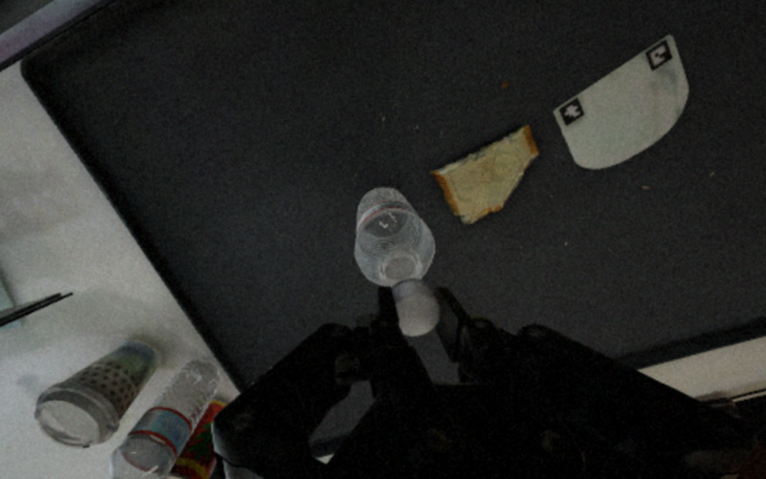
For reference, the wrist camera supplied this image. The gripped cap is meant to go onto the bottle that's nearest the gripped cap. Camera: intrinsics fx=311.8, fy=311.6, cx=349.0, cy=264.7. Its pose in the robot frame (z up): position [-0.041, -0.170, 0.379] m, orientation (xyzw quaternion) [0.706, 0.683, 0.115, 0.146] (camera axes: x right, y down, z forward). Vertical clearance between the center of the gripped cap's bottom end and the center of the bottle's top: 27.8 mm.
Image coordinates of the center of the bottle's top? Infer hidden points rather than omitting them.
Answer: (401, 273)
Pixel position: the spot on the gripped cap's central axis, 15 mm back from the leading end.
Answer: (415, 314)
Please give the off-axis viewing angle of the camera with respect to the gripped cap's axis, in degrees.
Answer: 29 degrees
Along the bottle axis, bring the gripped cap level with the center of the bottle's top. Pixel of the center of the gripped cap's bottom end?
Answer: (403, 279)
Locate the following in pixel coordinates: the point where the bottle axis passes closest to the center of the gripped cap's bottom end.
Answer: (407, 293)
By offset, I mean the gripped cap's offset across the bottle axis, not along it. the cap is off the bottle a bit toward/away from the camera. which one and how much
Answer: away, 4.7 mm
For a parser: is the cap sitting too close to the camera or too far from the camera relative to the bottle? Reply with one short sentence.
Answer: It is too far from the camera.
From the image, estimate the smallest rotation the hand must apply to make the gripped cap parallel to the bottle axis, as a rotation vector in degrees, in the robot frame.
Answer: [1, 1, 0]
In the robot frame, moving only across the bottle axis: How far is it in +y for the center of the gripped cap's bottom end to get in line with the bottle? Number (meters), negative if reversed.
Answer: -0.0016
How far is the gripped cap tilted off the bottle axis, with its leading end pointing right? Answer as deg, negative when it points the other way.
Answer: -2
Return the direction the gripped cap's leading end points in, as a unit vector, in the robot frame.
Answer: [0.01, -0.02, -1.00]
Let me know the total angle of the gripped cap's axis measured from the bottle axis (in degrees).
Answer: 2 degrees
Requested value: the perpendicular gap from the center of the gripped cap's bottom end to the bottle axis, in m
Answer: 0.0047 m
